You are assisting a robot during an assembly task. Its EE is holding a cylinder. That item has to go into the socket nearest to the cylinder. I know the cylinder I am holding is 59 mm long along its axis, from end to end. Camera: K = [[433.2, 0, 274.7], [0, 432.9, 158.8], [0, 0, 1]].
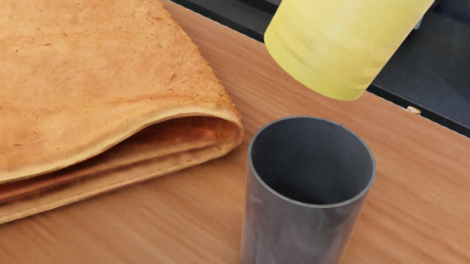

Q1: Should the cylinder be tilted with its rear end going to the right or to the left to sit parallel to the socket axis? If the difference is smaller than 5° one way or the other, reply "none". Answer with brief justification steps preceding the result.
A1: Bottom at [314, 62]
10 mm back along its center line: [335, 30]
If it were straight, that would be at [321, 27]
The difference has a component of 14.5 px to the right
At about 4.1 px/mm, that's 14.5 / 4.1 = 3.5 mm
Its rear end leans asin(3.5 / 10) = 20° that way, so its bottom points to the left
=> Left
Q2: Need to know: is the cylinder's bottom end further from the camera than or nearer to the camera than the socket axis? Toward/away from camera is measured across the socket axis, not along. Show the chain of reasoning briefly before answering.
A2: Bottom at [314, 62], socket at [312, 156]
Gap along the axis ≈ 41.0 mm
Pushed straight in, it lands at [293, 170]
Its miss has a component of 17.9 px nearer to the camera
Scale that way ≈ 2.11 px/mm
Offset = 17.9 / 2.11 = 8.5 mm
=> Nearer
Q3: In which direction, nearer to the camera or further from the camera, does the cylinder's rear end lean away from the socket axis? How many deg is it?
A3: 8° further
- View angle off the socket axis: 46°
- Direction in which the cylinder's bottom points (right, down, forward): [-0.47, 0.67, 0.58]
